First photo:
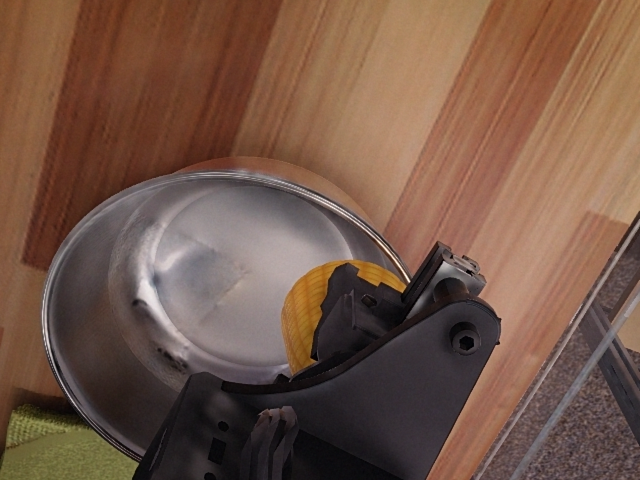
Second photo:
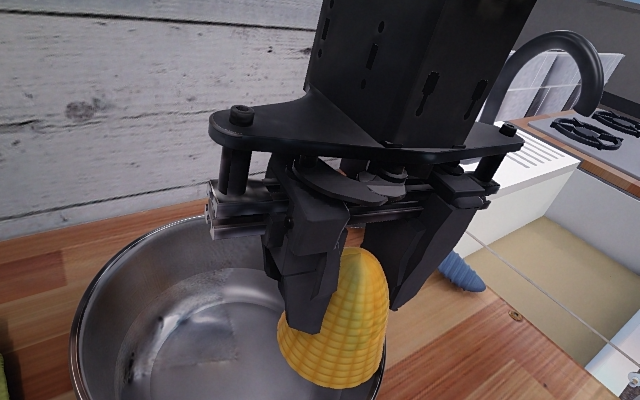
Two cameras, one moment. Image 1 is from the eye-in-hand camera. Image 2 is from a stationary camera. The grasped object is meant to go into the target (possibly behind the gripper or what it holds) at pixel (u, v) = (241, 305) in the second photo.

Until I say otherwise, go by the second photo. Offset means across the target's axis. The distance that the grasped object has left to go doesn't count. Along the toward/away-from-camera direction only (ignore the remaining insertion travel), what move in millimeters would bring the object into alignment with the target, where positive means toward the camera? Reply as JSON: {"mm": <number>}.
{"mm": -7.4}

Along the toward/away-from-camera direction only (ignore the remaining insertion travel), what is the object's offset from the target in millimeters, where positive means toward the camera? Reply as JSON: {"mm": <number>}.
{"mm": 7.4}

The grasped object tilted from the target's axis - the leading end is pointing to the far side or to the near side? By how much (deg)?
4° to the near side
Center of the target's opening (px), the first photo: [234, 349]
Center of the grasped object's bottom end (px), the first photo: [349, 323]
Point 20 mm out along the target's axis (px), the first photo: [222, 389]
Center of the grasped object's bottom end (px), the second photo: [330, 336]
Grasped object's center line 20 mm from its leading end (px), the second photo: [343, 300]
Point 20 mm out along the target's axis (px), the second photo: [244, 270]
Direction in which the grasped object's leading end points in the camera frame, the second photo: [-0.23, 0.83, 0.51]
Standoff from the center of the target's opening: 1.7 mm
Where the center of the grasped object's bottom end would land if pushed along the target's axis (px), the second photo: [329, 339]
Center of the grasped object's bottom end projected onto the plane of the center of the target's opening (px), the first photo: [349, 321]
